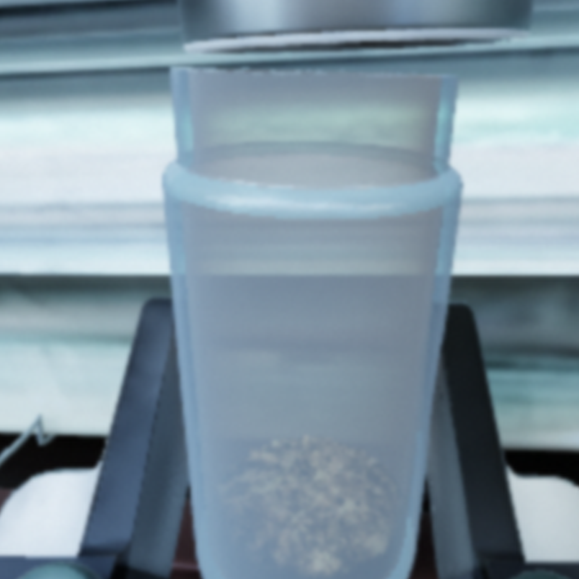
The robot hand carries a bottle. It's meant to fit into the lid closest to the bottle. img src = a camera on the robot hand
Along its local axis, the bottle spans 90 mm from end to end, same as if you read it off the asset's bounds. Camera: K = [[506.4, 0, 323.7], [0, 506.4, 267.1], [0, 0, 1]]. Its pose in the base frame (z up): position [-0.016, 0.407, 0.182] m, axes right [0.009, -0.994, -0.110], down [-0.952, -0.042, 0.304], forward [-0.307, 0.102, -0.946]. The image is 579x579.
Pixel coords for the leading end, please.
x=315, y=71
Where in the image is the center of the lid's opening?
x=352, y=46
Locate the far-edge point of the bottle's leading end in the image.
x=319, y=70
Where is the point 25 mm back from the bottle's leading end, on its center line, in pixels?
x=312, y=244
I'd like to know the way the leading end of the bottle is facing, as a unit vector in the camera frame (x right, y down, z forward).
[0.02, -0.93, -0.36]
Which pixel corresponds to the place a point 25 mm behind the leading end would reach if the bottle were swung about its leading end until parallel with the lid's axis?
x=322, y=243
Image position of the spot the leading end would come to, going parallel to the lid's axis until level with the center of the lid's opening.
x=314, y=47
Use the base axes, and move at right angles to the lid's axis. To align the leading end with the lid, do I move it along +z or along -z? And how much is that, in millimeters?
Can't tell exactly from this view: probably between 12 mm -z and 11 mm +z. A closer look or another angle would help.
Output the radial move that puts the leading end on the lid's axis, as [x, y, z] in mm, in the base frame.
[0.2, -5.1, -0.4]
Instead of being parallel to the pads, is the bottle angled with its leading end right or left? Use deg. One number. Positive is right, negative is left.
1
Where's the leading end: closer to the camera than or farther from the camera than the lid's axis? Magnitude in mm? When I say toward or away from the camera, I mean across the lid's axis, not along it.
Can't tell exactly from this view: somewhere between 6 mm closer and 23 mm farther. I'd look again from closer, or from another side.
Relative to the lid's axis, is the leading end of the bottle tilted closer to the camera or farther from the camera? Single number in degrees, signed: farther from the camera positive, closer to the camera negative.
0
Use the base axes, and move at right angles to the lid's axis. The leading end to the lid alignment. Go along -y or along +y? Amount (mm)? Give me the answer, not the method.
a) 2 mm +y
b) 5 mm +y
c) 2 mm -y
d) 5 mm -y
d
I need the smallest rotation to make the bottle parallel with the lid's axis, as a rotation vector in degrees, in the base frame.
[0, -1, 3]
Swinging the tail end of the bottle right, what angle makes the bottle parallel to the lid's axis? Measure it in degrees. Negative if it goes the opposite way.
3
